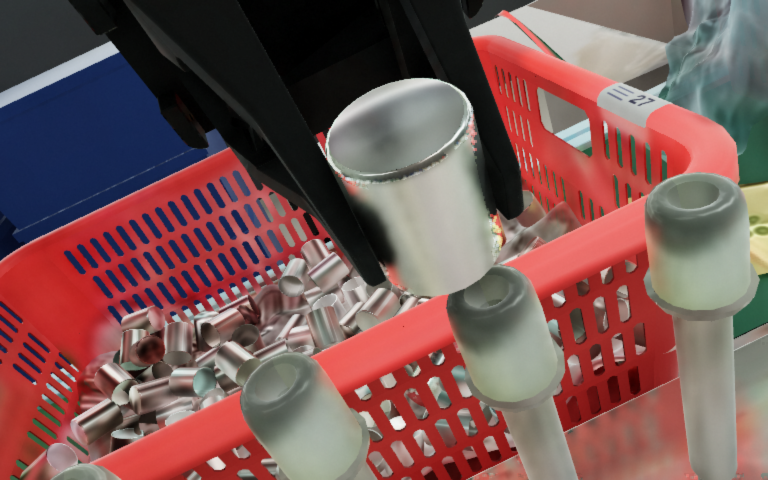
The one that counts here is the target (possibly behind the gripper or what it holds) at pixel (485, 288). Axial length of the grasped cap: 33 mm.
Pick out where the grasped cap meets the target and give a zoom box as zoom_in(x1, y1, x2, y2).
zoom_in(240, 40, 660, 460)
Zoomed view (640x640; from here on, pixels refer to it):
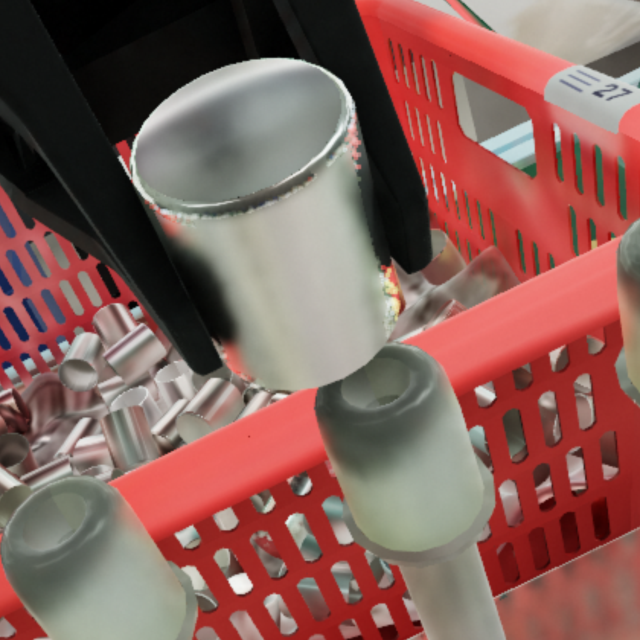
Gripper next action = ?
Swing the grasped cap's top 14 degrees farther from the camera, pivoting on its leading end. Move the grasped cap 5.7 mm right. Then slide it straight on.
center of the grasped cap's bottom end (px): [304, 311]
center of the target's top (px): [374, 378]
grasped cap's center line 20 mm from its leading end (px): [265, 205]
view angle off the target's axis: 50 degrees
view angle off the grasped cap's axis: 41 degrees
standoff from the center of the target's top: 15.5 mm
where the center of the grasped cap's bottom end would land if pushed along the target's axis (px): [337, 393]
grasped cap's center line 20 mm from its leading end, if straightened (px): [253, 186]
